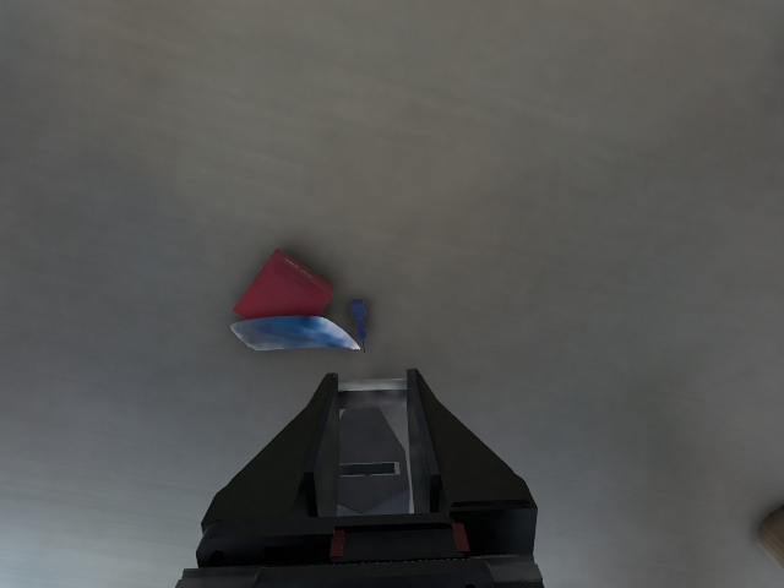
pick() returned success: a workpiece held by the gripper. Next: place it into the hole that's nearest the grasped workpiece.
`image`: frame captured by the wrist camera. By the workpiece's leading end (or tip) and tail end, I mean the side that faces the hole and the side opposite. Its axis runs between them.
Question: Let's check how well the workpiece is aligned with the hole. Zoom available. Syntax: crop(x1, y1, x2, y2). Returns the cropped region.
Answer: crop(280, 320, 490, 530)
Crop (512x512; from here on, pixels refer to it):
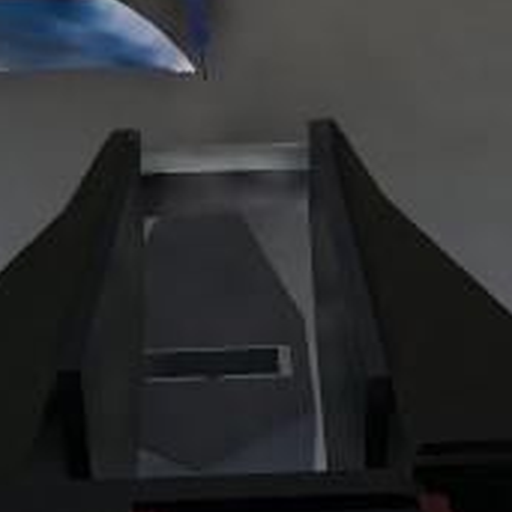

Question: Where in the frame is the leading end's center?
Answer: (230, 201)

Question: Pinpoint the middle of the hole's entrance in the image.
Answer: (199, 363)

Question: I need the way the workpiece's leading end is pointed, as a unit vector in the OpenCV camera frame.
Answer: [-0.01, 0.82, 0.57]

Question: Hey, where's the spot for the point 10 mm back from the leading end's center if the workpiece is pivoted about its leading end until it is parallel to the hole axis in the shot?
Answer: (229, 153)

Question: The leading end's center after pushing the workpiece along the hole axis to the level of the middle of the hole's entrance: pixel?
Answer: (231, 381)

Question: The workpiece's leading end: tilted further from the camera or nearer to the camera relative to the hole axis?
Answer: further

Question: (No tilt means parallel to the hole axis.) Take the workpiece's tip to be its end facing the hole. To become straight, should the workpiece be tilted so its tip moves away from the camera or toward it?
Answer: It should be tilted so its tip moves toward the camera.

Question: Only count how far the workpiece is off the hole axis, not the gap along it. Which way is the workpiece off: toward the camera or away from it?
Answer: Toward the camera, 4.8 mm.

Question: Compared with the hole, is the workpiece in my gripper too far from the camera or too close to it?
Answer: It's too close to the camera.

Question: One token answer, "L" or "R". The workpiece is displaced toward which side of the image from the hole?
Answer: R

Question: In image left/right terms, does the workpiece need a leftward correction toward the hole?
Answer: Yes
